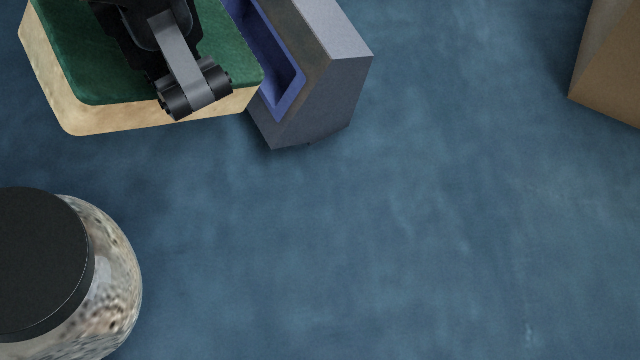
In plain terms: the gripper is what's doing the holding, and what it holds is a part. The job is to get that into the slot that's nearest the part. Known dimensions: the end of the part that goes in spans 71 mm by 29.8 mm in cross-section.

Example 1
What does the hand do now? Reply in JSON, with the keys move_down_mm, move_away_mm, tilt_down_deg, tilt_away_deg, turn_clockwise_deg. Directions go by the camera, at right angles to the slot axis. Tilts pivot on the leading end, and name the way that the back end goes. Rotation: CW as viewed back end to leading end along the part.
{"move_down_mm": -1.7, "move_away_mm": -5.2, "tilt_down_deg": 0, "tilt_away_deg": 3, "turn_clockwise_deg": -2}
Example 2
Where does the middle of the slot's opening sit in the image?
(255, 45)
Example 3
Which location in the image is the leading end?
(230, 49)
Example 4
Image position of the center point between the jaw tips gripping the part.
(175, 81)
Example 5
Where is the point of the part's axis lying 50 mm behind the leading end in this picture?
(156, 53)
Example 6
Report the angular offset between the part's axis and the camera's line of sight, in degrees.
53 degrees
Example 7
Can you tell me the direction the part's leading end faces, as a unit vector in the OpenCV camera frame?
[0.71, -0.18, 0.68]
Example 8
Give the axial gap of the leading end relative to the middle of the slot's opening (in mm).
14.6 mm
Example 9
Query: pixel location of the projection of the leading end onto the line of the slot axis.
(235, 46)
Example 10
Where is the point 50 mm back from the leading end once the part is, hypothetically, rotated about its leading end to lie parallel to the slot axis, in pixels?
(154, 54)
